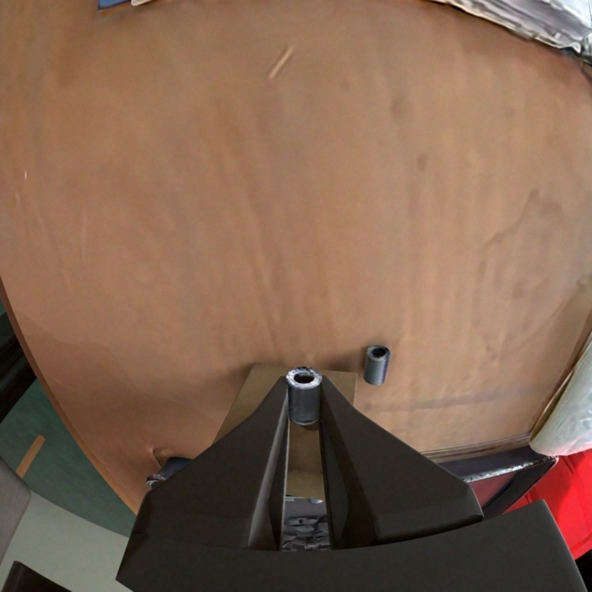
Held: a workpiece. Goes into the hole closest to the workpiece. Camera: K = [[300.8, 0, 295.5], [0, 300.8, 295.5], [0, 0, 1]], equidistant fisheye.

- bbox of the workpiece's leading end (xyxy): [287, 402, 320, 426]
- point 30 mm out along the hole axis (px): x=312, y=367
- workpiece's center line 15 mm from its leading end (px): x=303, y=384
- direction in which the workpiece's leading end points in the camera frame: [0.02, 0.92, 0.39]
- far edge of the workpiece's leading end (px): x=303, y=402
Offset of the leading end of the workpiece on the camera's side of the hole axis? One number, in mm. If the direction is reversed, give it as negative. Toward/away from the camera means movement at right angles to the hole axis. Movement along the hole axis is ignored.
11
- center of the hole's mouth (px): x=313, y=417
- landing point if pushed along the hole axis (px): x=305, y=437
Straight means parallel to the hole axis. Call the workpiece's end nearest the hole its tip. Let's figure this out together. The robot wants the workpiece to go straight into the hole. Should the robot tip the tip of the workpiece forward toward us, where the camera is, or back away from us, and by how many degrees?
Back away from us, 4.3 degrees.
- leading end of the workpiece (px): x=303, y=413
